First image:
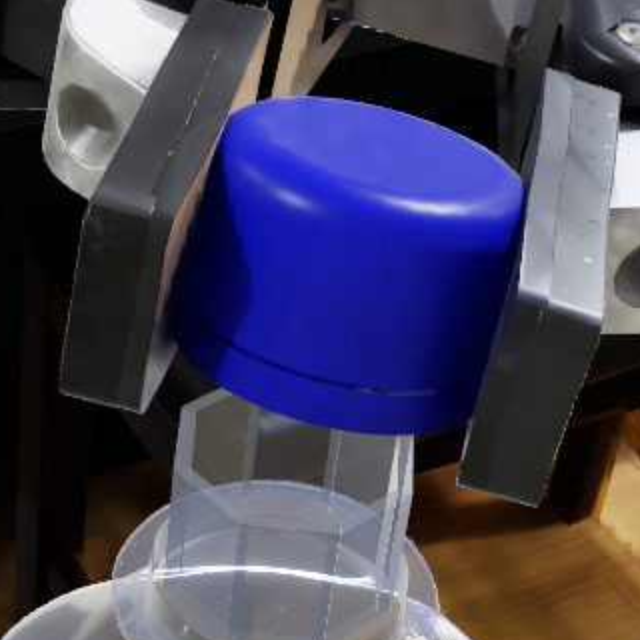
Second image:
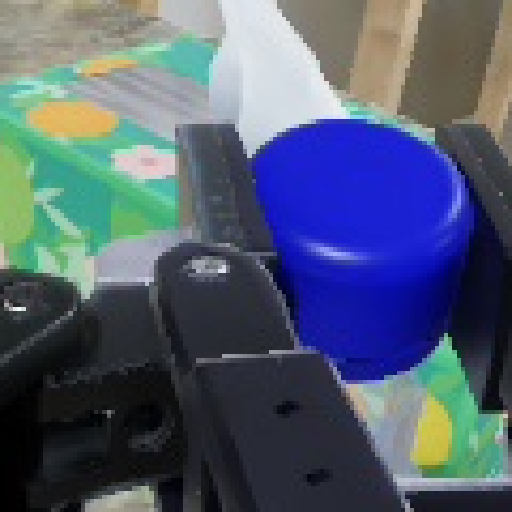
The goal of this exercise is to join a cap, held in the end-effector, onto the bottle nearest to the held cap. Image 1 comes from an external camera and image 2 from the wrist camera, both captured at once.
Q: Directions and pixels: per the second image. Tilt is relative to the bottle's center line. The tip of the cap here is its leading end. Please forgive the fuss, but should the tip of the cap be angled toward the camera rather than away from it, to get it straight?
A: Yes

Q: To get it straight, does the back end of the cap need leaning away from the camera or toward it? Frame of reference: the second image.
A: Away from the camera

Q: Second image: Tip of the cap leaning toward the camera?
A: No

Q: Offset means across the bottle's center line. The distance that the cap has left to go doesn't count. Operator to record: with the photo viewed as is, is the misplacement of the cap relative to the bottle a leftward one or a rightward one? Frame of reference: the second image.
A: Leftward
